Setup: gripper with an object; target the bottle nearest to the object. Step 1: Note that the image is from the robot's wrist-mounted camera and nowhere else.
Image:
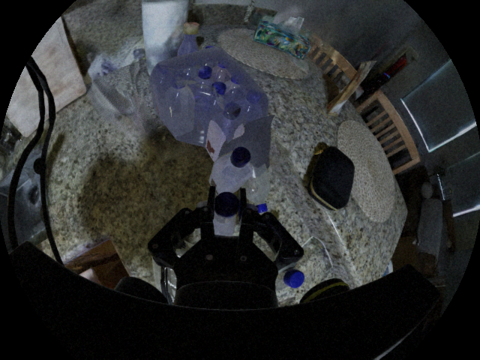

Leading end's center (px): [226, 206]
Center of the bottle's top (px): [223, 214]
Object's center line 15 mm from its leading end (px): [226, 204]
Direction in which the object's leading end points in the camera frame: [-0.09, 0.32, 0.94]
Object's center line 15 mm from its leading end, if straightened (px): [228, 204]
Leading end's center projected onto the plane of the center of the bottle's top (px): [223, 209]
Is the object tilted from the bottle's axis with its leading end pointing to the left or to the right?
Right
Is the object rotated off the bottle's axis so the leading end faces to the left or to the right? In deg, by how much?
9° right
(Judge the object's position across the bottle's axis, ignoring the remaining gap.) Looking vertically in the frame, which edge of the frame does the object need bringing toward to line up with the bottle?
The bottom edge
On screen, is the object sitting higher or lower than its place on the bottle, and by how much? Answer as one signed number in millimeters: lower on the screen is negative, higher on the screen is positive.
+6.8 mm
